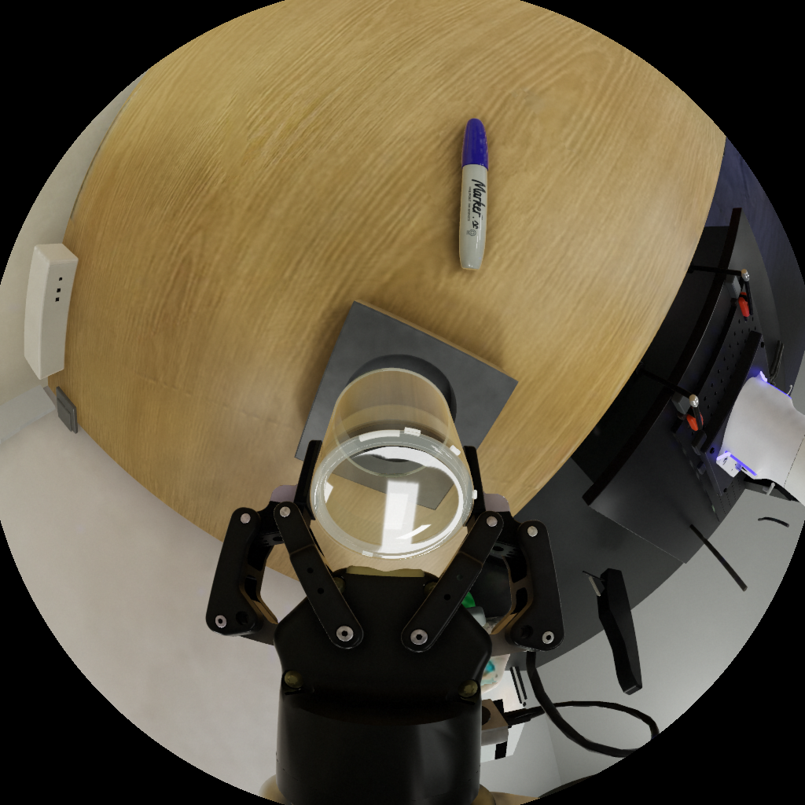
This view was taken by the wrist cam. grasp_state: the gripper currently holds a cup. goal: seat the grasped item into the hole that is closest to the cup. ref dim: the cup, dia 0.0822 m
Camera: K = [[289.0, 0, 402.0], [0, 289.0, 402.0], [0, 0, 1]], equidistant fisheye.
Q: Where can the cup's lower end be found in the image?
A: [390, 425]

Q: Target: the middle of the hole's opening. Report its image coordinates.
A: [397, 412]

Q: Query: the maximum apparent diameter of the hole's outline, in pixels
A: 116 px

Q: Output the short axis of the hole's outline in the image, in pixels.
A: 107 px

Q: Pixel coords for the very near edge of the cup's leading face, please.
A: [391, 366]

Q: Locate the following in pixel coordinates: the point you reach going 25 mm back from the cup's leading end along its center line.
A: [390, 442]

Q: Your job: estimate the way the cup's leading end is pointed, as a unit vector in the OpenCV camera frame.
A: [-0.04, -0.34, 0.94]

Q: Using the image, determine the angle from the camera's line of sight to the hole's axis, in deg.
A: 23°

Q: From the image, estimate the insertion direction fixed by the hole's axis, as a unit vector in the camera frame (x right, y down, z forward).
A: [-0.02, -0.37, 0.93]

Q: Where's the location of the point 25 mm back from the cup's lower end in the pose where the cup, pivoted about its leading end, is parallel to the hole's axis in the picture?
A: [390, 443]

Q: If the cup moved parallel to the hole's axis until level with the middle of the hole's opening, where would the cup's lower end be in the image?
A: [391, 416]

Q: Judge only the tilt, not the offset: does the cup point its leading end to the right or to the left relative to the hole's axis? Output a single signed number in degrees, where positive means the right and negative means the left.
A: -1

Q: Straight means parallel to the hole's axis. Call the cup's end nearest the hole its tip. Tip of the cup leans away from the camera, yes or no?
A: Yes

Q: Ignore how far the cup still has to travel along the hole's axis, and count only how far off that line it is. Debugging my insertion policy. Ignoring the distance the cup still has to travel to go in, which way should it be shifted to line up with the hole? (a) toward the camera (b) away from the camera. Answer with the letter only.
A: a

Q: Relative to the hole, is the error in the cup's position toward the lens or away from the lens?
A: Away from the lens
